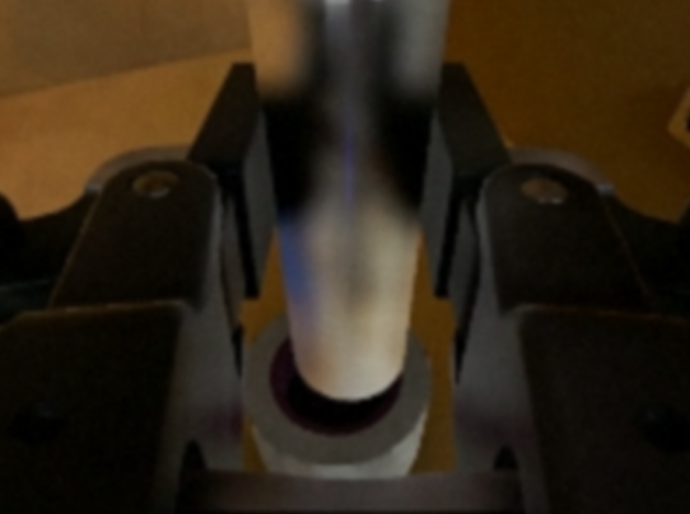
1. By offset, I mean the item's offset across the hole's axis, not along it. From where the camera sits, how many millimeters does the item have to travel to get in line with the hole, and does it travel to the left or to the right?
3.5 mm, to the left

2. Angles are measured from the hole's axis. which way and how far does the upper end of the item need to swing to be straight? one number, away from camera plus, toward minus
-4°

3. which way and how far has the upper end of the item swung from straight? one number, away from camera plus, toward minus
+4°

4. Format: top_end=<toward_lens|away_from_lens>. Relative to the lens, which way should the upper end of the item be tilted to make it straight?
top_end=toward_lens

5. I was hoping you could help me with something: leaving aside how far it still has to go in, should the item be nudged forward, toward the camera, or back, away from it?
back
